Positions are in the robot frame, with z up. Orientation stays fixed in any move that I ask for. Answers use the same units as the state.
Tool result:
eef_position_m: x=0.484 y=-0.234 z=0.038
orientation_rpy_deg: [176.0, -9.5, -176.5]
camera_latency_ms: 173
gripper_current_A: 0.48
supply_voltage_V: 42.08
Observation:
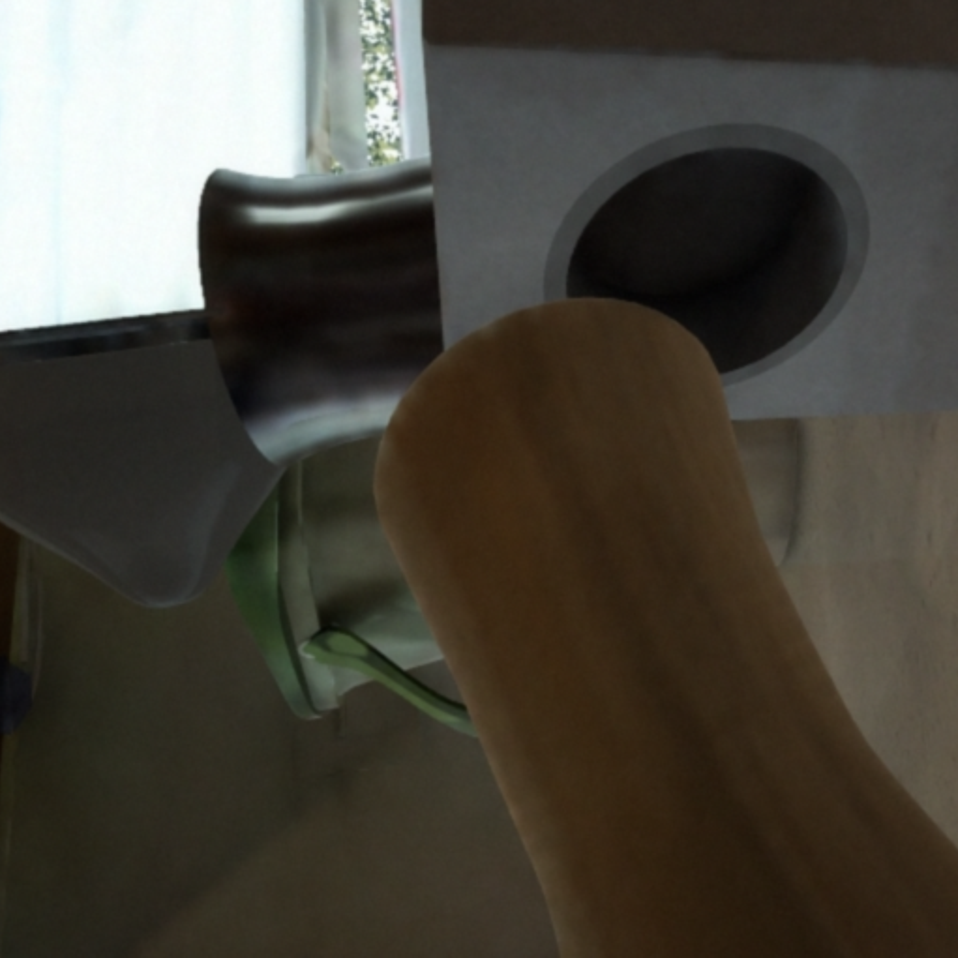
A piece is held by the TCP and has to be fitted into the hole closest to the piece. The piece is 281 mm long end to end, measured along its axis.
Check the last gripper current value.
0.48 A

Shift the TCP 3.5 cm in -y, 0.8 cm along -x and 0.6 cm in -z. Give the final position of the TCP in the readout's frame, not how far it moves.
x=0.476 y=-0.269 z=0.032
